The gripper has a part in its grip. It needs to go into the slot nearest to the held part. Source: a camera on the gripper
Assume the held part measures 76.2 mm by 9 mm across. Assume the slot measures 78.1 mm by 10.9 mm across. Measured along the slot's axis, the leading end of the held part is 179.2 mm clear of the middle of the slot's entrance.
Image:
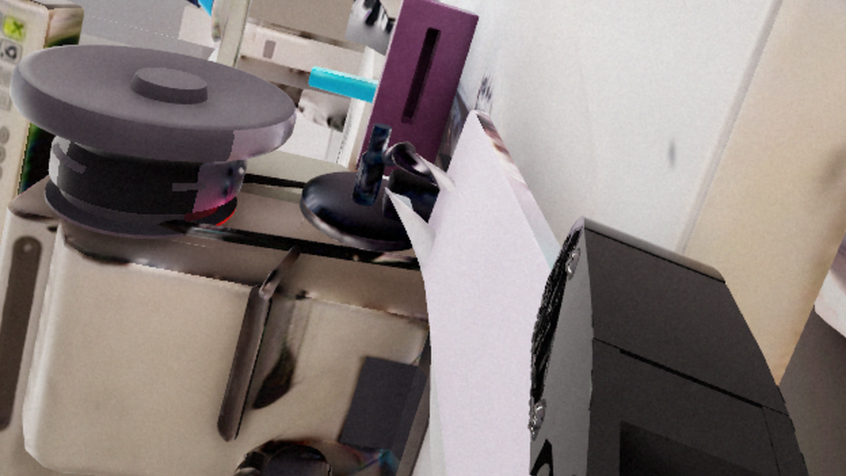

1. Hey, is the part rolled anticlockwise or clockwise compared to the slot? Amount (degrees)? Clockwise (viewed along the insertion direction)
Clockwise, 2 degrees
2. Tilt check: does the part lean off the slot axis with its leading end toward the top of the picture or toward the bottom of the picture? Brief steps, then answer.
Leading end at (452, 179)
50 mm back along its center line: (466, 231)
If it were straight, that would be at (466, 226)
The difference has a component of 4.7 px toward the bottom of the picture
At about 2.26 px/mm, that's 4.7 / 2.26 = 2.1 mm
Its back end leans asin(2.1 / 50) = 2° that way, so its leading end points toward the top of the picture
So: Up
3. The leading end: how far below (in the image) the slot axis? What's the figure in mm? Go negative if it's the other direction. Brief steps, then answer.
Leading end at (452, 179), slot at (420, 77)
Gap along the axis ≈ 179.2 mm
Pushed straight in, it lands at (427, 90)
Its miss has a component of 14.1 px toward the bottom of the picture
Scale that way ≈ 1.26 px/mm
Offset = 14.1 / 1.26 = 11.2 mm
So: 11.2
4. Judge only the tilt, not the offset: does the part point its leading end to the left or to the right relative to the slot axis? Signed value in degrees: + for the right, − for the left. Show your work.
Leading end at (452, 179)
50 mm back along its center line: (466, 231)
If it were straight, that would be at (466, 226)
The difference has a component of 0.6 px to the right
At about 2.45 px/mm, that's 0.6 / 2.45 = 0.2 mm
Its back end leans asin(0.2 / 50) = 0° that way
So: 0
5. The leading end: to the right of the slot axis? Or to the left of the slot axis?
Right
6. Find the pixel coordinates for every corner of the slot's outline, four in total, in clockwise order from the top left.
(428, 26), (441, 30), (413, 125), (400, 122)
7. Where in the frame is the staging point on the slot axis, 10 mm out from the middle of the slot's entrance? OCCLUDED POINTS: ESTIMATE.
(421, 79)
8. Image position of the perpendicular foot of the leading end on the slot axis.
(442, 158)
